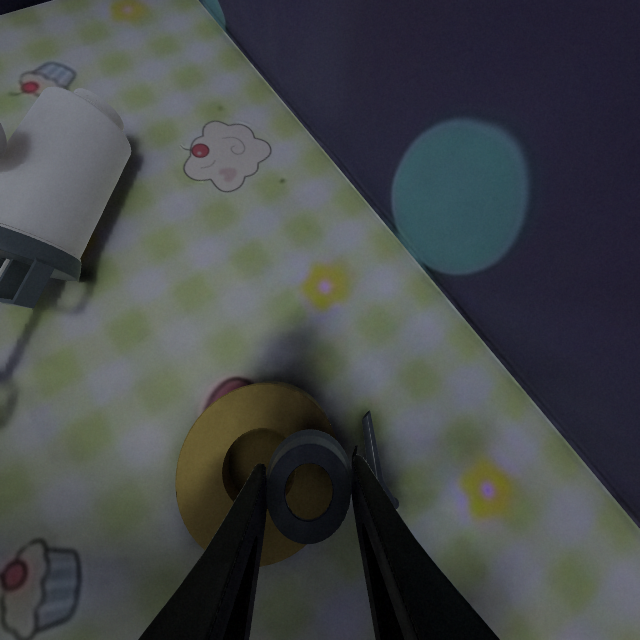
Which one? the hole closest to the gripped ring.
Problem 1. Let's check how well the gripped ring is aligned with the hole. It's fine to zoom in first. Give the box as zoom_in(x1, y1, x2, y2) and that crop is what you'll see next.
zoom_in(190, 320, 450, 580)
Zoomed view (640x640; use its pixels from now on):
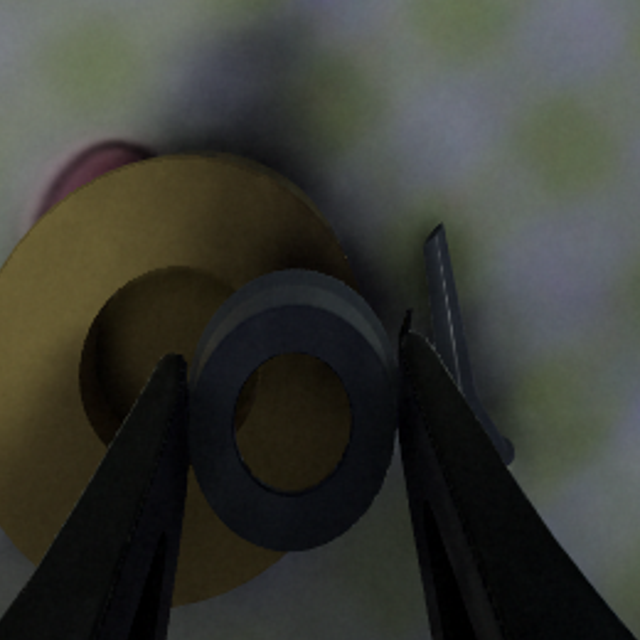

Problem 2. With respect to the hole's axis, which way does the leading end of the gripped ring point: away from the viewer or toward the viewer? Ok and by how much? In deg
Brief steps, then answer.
Leading end at (293, 384)
10 mm back along its center line: (293, 407)
If it were straight, that would be at (294, 414)
The difference has a component of 7.0 px toward the viewer
At about 7.37 px/mm, that's 7.0 / 7.37 = 0.9 mm
Its rear end leans asin(0.9 / 10) = 5° that way, so its leading end points away from the viewer
Answer: Away, 5°

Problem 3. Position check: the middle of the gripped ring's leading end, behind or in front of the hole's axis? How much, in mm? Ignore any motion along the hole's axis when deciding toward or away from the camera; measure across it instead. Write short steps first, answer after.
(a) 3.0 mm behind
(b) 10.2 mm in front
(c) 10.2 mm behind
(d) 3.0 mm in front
Leading end at (293, 384), hole at (171, 364)
Gap along the axis ≈ 20.6 mm
Pushed straight in, it lands at (292, 337)
Its miss has a component of 54.9 px toward the viewer
Scale that way ≈ 5.4 px/mm
Offset = 54.9 / 5.4 = 10.2 mm
Answer: b

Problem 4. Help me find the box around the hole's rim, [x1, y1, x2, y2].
[78, 266, 262, 469]

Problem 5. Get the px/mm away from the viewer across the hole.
5.5

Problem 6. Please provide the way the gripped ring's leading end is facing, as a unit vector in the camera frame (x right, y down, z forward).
[-0.04, 0.32, 0.95]
